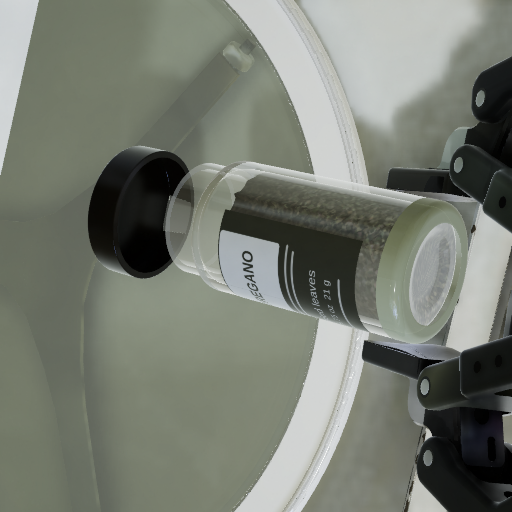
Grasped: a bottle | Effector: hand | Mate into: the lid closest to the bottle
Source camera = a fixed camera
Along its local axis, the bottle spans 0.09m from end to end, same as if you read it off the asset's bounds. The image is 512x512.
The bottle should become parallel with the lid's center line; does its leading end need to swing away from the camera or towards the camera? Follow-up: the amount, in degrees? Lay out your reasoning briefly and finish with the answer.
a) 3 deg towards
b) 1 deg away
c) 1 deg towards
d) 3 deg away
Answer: Leading end at [201, 218]
50 mm back along its center line: [325, 247]
If it were straight, that would be at [328, 249]
The difference has a component of 3.4 px towards the camera
At about 1.53 px/mm, that's 3.4 / 1.53 = 2.2 mm
Its back end leans asin(2.2 / 50) = 3° that way, so its leading end points away from the camera
Answer: a
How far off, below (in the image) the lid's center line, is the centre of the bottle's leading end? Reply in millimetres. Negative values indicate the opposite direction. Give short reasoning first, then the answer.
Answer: Leading end at [201, 218], lid at [155, 215]
Gap along the axis ≈ 18.2 mm
Pushed straight in, it lands at [159, 207]
Its miss has a component of 8.4 px up in the image
Scale that way ≈ 2.92 px/mm
Offset = 8.4 / 2.92 = 2.9 mm
Answer: -2.9
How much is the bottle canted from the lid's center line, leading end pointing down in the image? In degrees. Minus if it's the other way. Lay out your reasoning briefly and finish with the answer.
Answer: Leading end at [201, 218]
50 mm back along its center line: [325, 247]
If it were straight, that would be at [328, 249]
The difference has a component of 0.9 px up in the image
At about 3.18 px/mm, that's 0.9 / 3.18 = 0.3 mm
Its back end leans asin(0.3 / 50) = 0° that way
Answer: 0
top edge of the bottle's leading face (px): [214, 164]
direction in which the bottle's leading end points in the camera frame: [-0.80, -0.20, 0.56]
